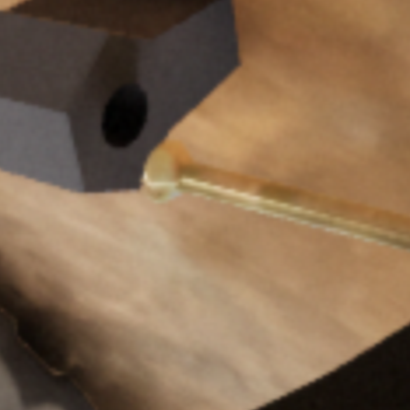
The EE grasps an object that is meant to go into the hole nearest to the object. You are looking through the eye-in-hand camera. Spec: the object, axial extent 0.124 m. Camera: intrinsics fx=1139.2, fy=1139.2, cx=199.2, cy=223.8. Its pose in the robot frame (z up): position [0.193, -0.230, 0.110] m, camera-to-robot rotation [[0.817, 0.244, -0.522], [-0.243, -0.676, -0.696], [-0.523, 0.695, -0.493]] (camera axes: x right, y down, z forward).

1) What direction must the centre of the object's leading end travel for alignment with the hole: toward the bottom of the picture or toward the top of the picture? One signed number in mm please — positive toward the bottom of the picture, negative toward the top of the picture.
-6
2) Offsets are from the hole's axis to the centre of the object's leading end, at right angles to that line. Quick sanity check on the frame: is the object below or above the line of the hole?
Below
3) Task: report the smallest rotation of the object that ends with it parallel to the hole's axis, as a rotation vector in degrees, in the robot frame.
[0, -2, 2]
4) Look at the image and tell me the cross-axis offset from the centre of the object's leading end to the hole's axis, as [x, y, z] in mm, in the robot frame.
[0.0, 1.7, -6.0]
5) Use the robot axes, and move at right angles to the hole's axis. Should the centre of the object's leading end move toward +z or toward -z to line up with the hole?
-z
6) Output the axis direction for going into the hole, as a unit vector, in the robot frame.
[-1.00, -0.01, 0.00]
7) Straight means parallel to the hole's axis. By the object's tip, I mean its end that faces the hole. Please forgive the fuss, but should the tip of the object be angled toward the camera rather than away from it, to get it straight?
No
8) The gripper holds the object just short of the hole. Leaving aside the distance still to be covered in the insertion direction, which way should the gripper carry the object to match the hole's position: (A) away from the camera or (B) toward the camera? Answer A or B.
A
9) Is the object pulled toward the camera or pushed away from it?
pulled
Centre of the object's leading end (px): (159, 169)
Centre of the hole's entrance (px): (125, 115)
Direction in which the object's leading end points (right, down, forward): [-0.84, -0.24, 0.49]
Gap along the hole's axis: 9 mm
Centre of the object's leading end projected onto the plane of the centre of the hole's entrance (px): (104, 154)
